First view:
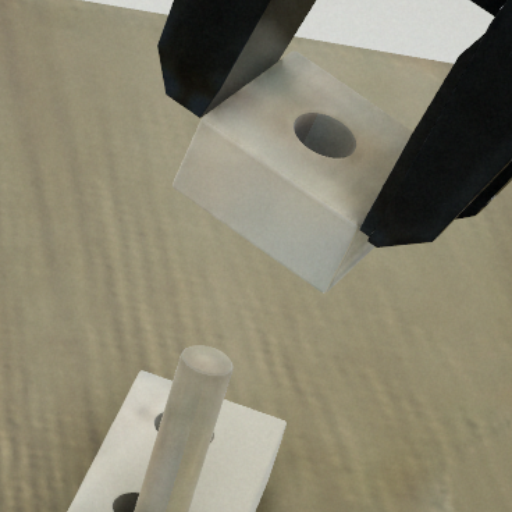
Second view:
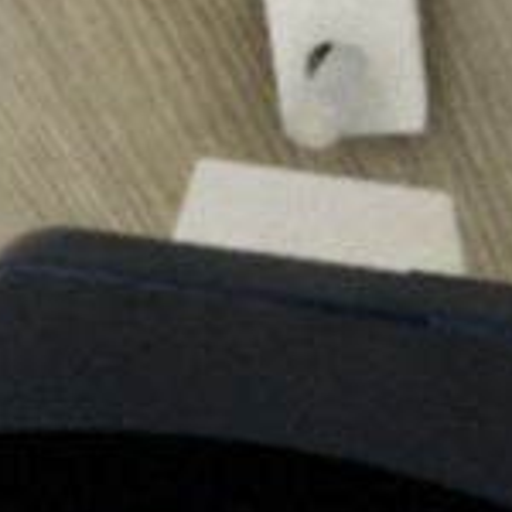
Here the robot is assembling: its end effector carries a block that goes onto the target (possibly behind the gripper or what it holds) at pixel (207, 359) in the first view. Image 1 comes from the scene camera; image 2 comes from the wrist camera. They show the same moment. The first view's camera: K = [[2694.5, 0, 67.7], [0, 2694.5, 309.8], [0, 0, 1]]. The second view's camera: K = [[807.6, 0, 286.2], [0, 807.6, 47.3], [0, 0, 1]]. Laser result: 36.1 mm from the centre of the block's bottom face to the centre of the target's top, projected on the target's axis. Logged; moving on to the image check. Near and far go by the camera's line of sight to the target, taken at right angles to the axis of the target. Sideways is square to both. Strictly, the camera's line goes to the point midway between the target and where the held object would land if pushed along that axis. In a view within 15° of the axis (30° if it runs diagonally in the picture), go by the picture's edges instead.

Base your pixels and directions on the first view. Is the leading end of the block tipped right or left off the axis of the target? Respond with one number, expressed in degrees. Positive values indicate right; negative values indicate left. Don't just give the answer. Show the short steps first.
Leading end at (291, 203)
10 mm back along its center line: (313, 157)
If it were straight, that would be at (307, 149)
The difference has a component of 7.5 px right
At about 6.34 px/mm, that's 7.5 / 6.34 = 1.2 mm
Its tail end leans asin(1.2 / 10) = 7° that way, so its leading end points left
=> -7

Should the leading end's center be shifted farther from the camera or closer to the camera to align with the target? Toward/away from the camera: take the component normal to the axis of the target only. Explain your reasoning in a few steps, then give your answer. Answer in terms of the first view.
The first view: leading end at (291, 203), target at (207, 359)
The second view: leading end at (309, 271), target at (313, 125)
Let g be the gap along the axis, d the offset away from the first view's camera, and s the offset to the right in the first view
s ≈ 5.5 mm
In the first view it looks 27.8 mm out along the axis: 0.86 g + 0.52 d = 27.8
In the second view it looks 15.9 mm out along the axis: 0.4 g - 0.72 d - 0.57 s = 15.9
Solving: g = 36.2 mm, d = -6.3 mm
=> Farther

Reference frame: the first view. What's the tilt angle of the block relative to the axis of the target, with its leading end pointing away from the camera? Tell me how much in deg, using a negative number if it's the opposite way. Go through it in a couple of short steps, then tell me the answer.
If it were straight, the block would be seen about 63° from end-on
It's seen about 53° from end-on
Its tail end leans 63 - 53 = 10° closer to the camera, so its leading end points farther from the camera
=> 10
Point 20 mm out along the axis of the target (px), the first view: (238, 259)
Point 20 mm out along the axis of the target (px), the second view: (286, 175)
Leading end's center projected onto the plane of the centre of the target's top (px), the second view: (353, 156)
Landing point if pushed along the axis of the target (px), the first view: (233, 386)

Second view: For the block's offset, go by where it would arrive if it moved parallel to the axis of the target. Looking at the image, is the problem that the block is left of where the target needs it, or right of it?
It's right of it.

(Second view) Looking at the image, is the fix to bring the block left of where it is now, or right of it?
The fix is to bring it left.
